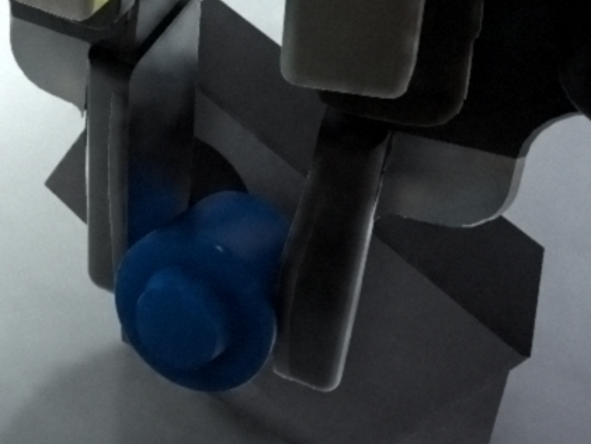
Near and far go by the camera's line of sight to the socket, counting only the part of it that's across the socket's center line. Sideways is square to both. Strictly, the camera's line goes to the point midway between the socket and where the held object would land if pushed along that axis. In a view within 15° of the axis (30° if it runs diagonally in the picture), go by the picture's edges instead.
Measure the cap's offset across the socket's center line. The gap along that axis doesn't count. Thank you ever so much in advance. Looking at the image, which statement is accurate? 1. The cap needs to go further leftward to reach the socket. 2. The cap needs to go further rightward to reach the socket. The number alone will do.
1

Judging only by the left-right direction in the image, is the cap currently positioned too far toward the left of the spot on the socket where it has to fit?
No

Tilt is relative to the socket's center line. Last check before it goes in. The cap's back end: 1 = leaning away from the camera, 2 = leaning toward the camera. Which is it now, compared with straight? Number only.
2

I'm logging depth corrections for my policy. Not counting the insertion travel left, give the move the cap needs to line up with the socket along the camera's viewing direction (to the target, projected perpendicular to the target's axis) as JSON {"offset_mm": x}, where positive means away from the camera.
{"offset_mm": 5.9}

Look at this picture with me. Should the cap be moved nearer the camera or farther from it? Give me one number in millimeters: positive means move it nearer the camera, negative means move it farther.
-5.9 mm

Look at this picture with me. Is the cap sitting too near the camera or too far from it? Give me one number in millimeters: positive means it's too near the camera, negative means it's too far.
+5.9 mm
